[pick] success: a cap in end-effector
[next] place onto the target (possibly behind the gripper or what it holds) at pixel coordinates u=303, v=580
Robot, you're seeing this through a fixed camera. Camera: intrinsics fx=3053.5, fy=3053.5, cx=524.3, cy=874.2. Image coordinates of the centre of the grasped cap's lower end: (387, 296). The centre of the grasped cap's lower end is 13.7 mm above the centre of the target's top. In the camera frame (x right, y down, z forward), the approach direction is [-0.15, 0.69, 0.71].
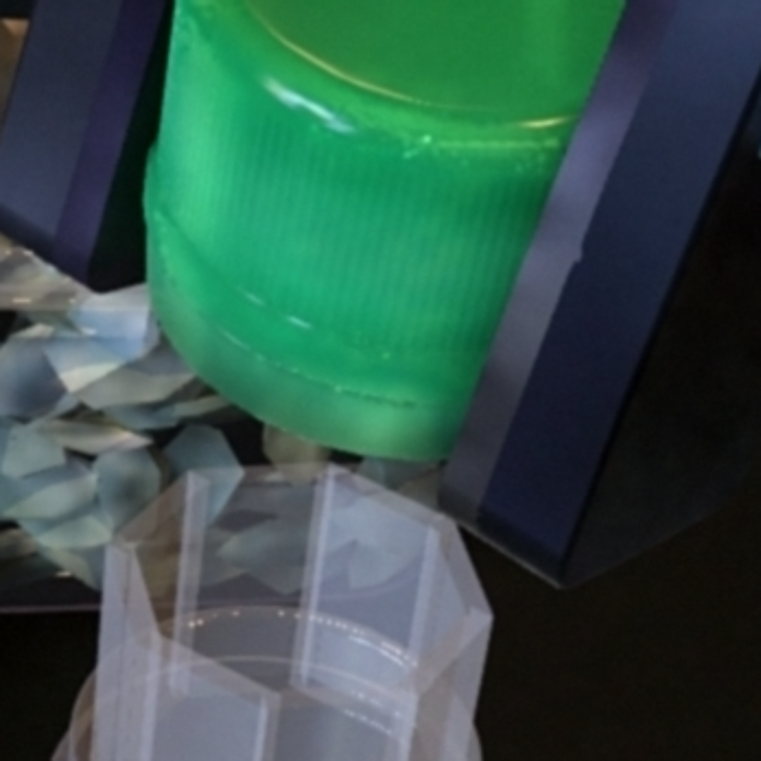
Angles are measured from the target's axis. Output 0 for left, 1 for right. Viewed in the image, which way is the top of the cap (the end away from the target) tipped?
1
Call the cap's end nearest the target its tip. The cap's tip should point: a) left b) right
b
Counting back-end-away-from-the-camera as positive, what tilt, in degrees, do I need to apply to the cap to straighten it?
5 degrees
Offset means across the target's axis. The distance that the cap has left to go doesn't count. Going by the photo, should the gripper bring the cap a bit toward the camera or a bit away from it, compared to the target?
A bit toward the camera, 7.3 mm.
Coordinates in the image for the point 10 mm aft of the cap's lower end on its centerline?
(416, 140)
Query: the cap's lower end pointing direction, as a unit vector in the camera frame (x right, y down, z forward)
[-0.18, 0.63, 0.76]
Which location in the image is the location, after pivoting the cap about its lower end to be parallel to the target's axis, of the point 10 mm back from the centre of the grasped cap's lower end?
(411, 130)
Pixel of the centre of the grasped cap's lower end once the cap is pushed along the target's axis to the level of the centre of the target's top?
(358, 501)
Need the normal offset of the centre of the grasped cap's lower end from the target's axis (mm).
7.7
